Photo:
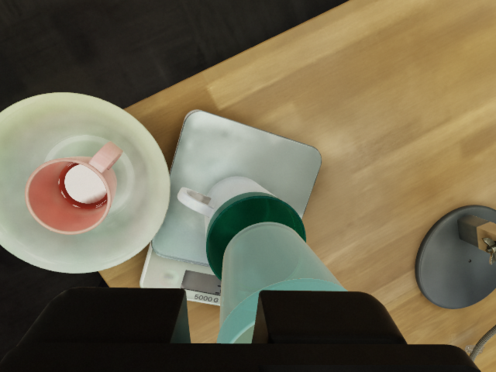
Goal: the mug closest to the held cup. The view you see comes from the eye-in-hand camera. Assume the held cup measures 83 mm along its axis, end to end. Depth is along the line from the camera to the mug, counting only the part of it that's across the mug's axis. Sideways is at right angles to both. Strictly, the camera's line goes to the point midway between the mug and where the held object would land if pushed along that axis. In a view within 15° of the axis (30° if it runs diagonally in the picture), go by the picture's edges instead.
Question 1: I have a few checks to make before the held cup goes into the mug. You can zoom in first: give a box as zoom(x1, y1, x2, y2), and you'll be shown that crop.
zoom(170, 190, 340, 360)
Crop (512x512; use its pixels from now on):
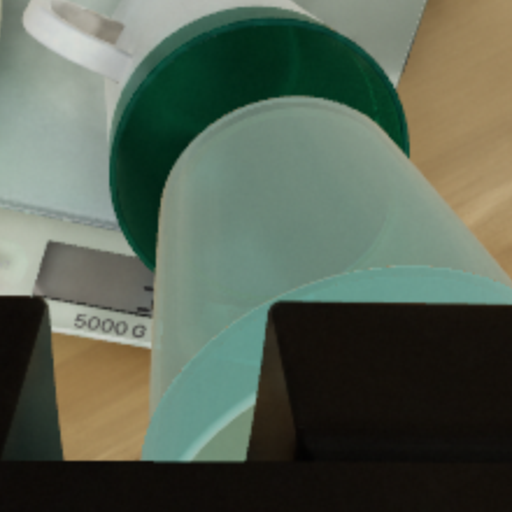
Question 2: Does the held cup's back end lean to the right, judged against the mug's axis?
No
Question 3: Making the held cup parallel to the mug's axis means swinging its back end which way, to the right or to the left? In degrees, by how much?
6.5 degrees right
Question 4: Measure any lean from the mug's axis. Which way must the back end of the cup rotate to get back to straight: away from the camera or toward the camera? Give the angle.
Toward the camera, 8.0°
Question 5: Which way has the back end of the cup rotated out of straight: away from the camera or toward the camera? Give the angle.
Away from the camera, 8.0°
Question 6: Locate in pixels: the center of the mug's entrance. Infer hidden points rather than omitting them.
[264, 167]
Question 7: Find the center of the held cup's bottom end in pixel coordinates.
[282, 201]
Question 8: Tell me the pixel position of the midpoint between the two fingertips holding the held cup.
[155, 486]
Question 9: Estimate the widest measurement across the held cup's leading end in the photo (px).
246
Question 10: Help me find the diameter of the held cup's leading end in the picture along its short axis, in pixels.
200
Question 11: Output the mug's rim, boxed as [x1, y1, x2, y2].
[116, 25, 403, 301]
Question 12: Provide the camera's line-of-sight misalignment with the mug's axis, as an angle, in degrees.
26.7
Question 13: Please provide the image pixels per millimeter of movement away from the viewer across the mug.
3.7
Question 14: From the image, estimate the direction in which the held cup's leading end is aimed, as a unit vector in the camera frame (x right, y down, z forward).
[-0.16, -0.38, 0.91]
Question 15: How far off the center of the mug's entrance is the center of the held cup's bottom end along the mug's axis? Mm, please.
18.9 mm
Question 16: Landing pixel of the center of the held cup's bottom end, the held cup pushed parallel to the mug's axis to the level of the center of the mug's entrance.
[264, 168]
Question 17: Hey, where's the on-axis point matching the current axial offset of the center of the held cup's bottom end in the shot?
[283, 200]
